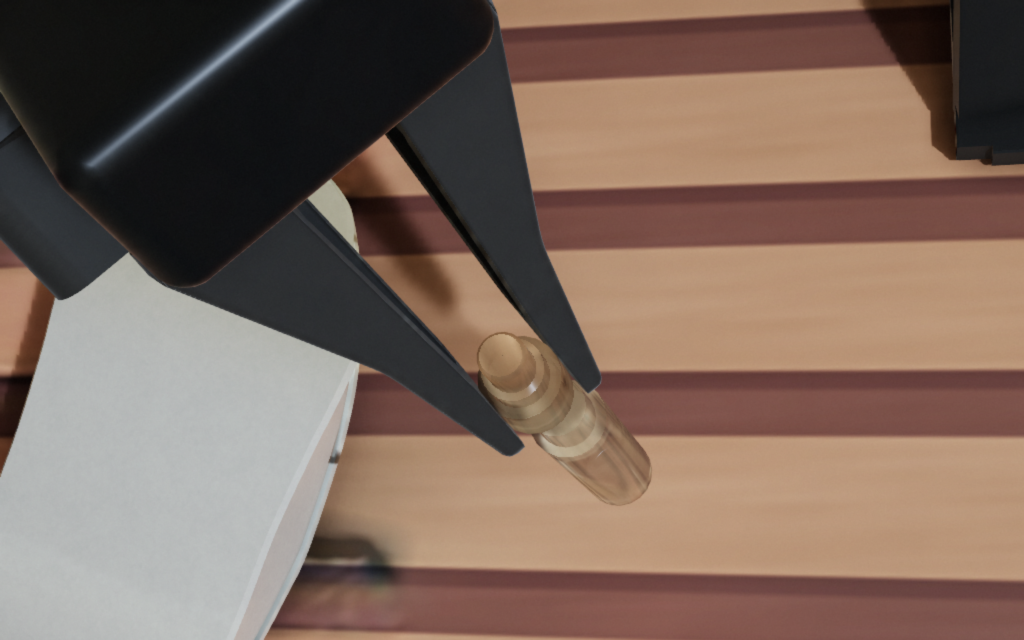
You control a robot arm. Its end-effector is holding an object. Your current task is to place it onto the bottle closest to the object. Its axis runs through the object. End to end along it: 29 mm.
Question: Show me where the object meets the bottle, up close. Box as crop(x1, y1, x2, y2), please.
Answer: crop(440, 330, 630, 520)
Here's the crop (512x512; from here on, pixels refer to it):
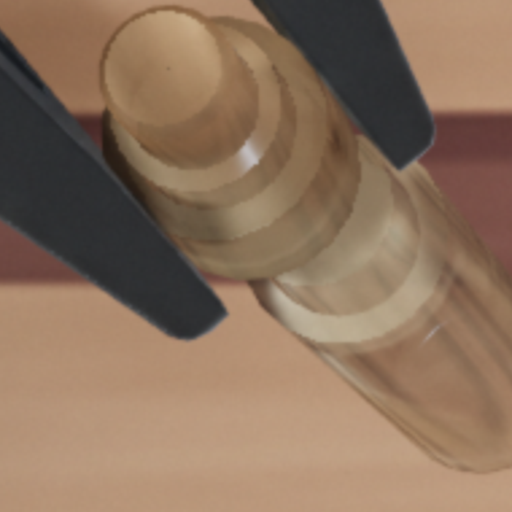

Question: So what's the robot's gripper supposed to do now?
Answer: Move the object 3.4 mm to the right and 1.9 mm toward the bottom of the picture. Then guide it straight on.
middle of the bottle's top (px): [311, 205]
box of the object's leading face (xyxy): [144, 64, 359, 279]
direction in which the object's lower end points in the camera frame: [0.19, 0.24, 0.95]
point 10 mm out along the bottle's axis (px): [280, 171]
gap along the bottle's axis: 2.0 mm
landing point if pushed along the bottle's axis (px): [257, 178]
